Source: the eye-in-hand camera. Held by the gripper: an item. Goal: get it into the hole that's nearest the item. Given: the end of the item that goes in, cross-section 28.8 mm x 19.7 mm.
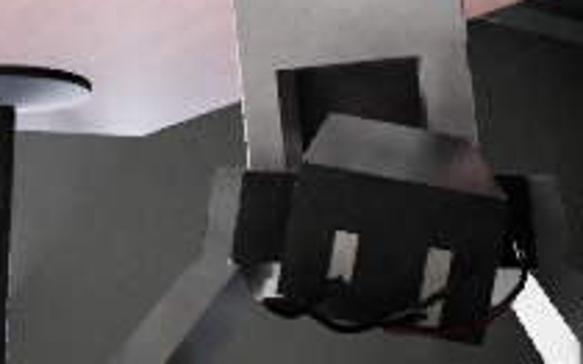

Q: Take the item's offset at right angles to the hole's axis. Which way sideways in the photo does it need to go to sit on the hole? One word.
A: left
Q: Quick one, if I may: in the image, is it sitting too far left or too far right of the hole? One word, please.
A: right
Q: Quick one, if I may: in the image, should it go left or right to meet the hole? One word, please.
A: left
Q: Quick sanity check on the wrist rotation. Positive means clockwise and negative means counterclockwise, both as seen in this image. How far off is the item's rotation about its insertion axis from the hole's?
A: 16°
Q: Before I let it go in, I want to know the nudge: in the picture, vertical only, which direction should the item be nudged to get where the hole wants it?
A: Up
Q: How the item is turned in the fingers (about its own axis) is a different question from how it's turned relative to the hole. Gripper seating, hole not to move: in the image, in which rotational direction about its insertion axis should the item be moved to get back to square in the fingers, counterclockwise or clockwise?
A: Counterclockwise
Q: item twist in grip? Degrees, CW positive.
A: +9°
